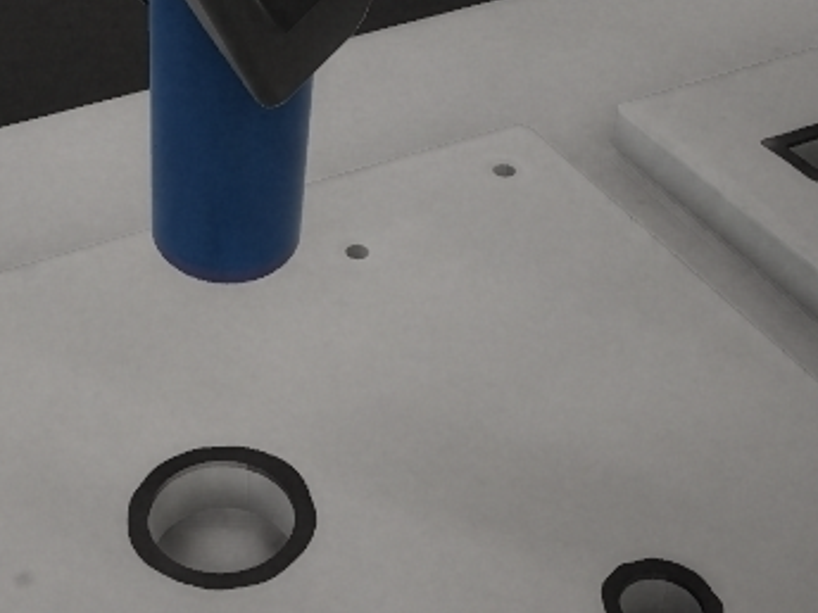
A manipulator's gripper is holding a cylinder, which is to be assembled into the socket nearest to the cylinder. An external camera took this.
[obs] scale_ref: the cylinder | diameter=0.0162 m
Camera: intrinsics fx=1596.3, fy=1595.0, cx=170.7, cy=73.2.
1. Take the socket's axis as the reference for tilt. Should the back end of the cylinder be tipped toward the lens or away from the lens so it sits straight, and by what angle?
Away from the lens, 10°

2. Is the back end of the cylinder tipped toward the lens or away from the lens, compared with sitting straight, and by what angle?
Toward the lens, 10°

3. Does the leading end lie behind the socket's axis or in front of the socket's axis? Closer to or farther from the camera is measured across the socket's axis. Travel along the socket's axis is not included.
behind

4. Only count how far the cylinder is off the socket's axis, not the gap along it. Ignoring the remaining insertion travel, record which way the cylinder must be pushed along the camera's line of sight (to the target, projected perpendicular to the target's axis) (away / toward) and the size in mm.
Toward, 7.1 mm

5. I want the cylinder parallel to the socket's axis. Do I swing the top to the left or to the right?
left

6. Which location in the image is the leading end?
(225, 230)

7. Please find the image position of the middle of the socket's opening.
(221, 515)

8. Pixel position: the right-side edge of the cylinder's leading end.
(300, 230)

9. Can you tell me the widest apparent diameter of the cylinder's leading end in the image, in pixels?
149 px

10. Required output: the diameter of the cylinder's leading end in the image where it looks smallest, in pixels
110 px

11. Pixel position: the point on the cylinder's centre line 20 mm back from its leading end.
(231, 94)

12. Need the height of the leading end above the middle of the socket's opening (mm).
35.9 mm

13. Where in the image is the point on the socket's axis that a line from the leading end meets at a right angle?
(211, 271)

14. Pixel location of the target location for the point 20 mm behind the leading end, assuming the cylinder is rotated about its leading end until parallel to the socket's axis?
(220, 72)

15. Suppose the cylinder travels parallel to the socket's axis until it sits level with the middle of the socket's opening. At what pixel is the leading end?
(233, 469)
